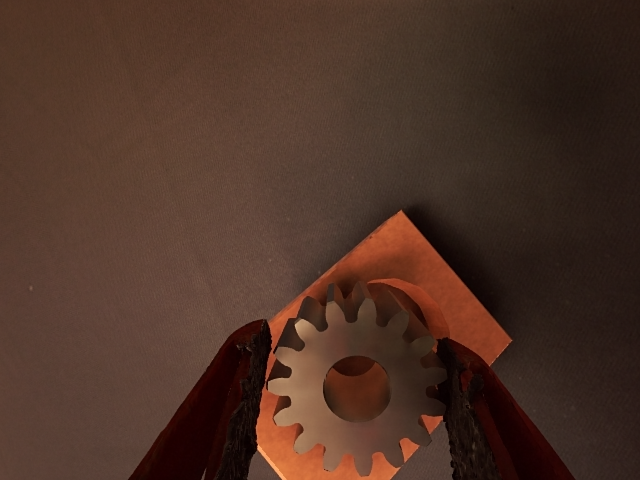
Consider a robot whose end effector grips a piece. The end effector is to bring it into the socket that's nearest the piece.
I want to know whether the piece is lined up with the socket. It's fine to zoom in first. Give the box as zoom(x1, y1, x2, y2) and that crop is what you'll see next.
zoom(190, 130, 540, 480)
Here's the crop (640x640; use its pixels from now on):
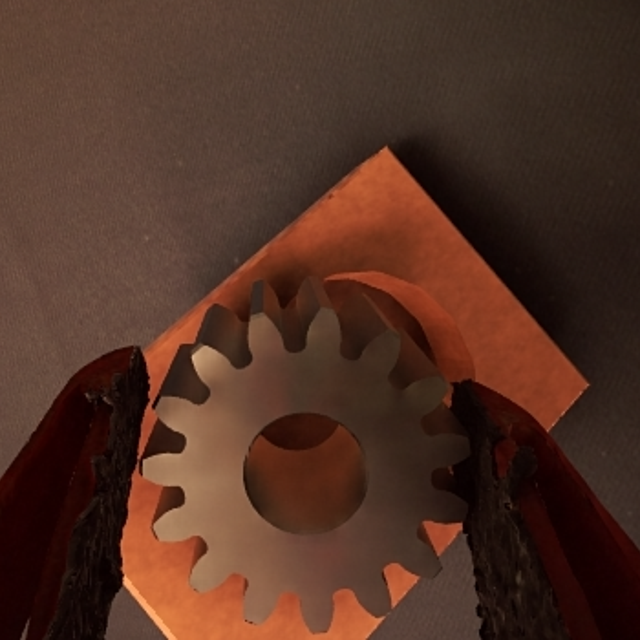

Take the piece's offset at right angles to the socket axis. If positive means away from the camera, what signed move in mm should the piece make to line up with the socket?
+16.5 mm

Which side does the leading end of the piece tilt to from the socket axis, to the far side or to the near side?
far side

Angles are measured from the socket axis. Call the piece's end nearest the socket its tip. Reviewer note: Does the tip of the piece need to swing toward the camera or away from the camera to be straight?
The tip needs to swing 9.3° toward the camera.

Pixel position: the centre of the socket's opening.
(369,387)

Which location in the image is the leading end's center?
(296,403)

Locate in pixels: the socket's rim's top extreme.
(388,273)

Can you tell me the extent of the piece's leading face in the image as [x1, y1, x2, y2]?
[168, 276, 426, 529]

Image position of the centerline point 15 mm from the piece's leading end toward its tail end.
(301,441)

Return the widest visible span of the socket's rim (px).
242

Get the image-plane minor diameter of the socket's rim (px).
219

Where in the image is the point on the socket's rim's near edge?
(257,362)

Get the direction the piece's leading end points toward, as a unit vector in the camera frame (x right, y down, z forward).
[0.04, -0.06, 1.00]

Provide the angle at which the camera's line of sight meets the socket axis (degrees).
21.6

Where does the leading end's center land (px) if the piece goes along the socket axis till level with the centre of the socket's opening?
(278,398)
